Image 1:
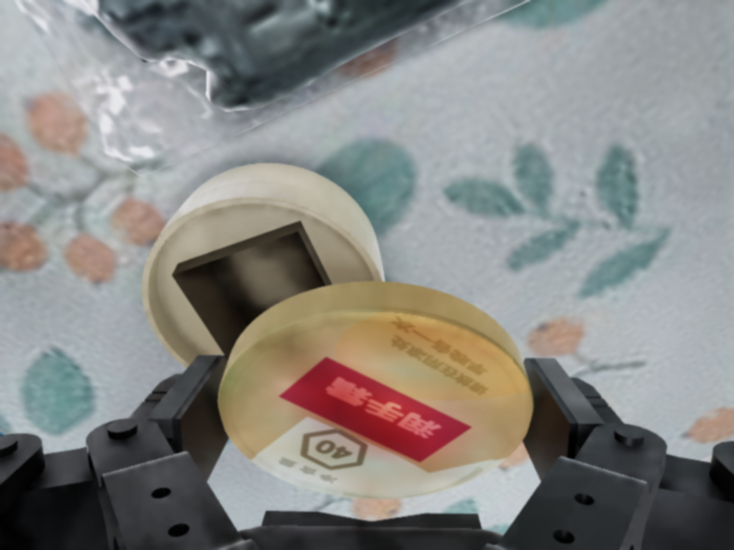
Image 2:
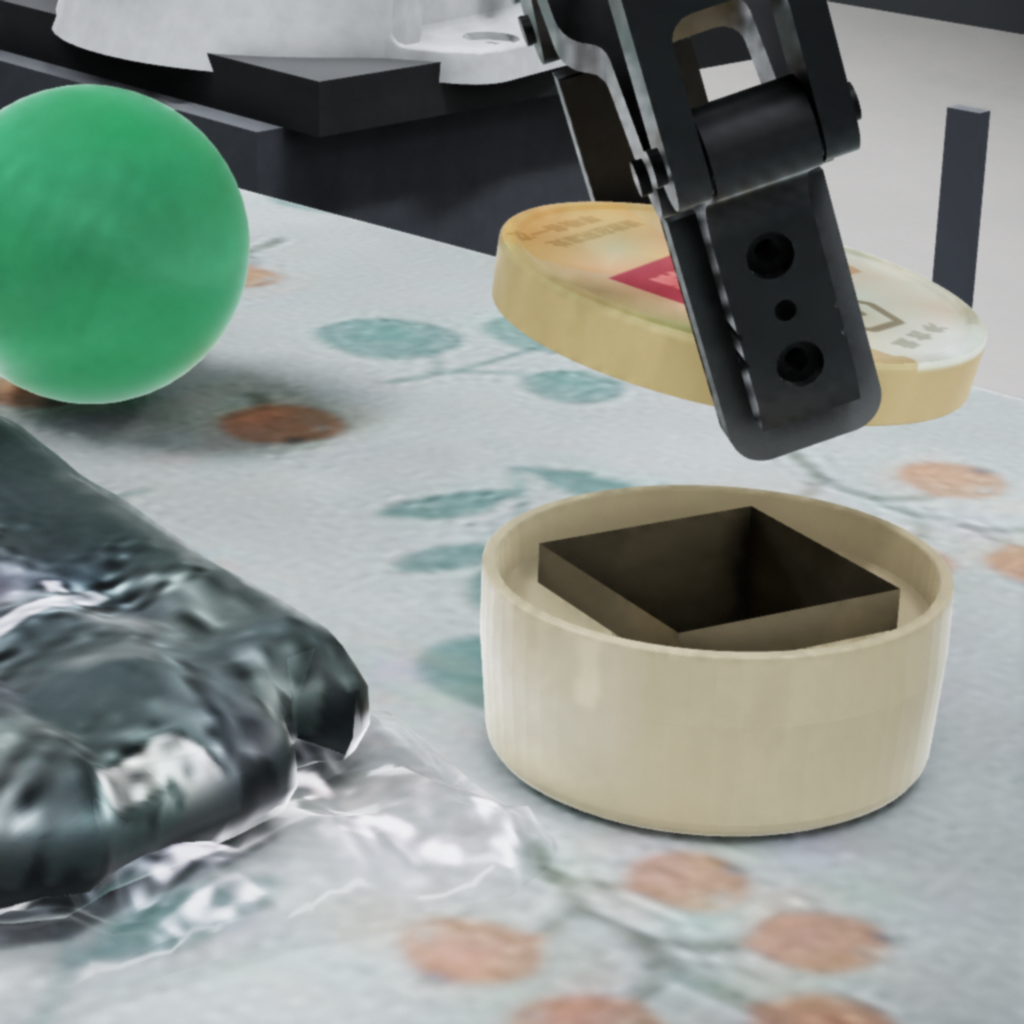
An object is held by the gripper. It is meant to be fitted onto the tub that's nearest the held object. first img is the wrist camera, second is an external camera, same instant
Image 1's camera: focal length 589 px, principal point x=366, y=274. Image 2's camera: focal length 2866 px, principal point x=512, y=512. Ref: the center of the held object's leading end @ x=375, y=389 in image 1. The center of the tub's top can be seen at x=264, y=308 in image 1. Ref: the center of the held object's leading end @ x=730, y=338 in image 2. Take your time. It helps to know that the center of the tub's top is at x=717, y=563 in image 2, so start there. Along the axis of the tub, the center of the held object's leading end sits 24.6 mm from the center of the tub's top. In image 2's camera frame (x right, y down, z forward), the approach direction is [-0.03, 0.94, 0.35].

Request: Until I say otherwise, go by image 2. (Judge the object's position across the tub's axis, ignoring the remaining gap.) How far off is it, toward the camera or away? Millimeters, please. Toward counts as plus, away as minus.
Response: -31.6 mm
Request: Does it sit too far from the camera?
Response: Yes.
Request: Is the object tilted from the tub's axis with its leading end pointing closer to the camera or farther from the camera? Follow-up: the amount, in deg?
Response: Closer, 1°
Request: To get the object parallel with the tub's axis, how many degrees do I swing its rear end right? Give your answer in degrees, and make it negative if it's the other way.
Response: -9
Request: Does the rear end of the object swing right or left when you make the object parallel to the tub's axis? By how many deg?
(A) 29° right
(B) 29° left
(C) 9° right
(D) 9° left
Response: D
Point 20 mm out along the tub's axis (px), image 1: x=253, y=354
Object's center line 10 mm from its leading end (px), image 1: x=374, y=422
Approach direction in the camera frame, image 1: [0.00, -0.54, 0.84]
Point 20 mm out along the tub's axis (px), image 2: x=725, y=432
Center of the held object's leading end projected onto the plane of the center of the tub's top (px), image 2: x=720, y=490
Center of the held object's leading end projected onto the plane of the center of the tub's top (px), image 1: x=373, y=329
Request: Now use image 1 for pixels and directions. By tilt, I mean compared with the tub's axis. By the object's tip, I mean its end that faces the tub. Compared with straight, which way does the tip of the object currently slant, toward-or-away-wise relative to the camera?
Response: Toward the camera
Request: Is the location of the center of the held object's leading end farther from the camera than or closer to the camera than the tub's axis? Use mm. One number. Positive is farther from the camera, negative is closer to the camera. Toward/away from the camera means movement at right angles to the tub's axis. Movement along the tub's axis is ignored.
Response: 3.5
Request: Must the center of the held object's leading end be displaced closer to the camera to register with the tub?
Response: Yes
